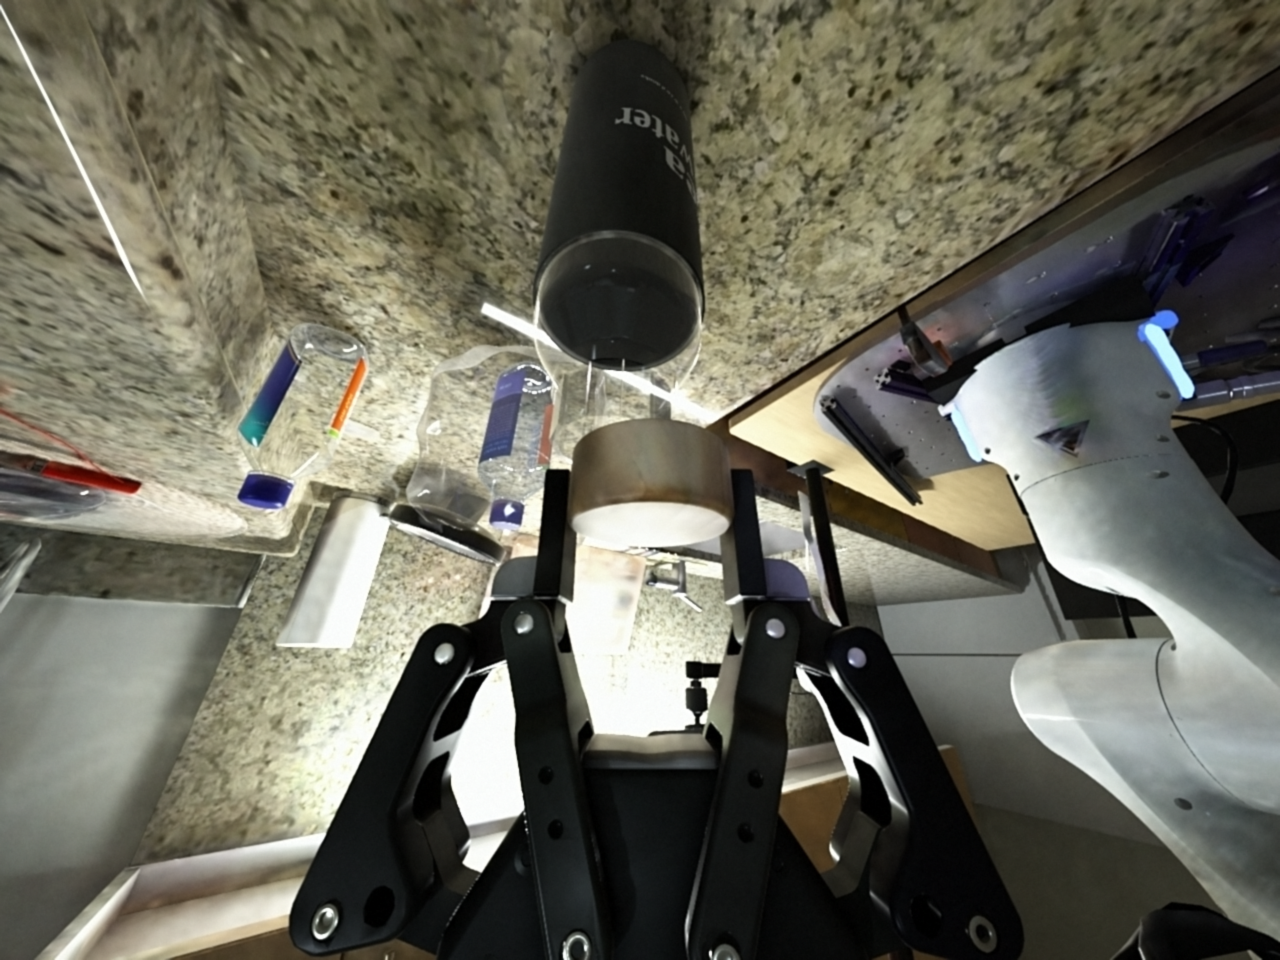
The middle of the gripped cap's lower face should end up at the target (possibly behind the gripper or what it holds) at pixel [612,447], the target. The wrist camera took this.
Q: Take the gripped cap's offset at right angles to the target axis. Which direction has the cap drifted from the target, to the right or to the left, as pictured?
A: It has drifted to the right.
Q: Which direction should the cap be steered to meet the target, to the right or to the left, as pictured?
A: It should be steered to the left.
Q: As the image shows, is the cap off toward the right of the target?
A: Yes
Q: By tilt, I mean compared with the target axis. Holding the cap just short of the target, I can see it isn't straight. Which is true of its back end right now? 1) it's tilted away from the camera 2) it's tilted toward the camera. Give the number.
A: 1
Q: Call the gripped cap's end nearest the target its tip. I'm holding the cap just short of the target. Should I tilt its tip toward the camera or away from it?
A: Away from the camera.
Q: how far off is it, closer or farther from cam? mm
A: closer, 8.5 mm
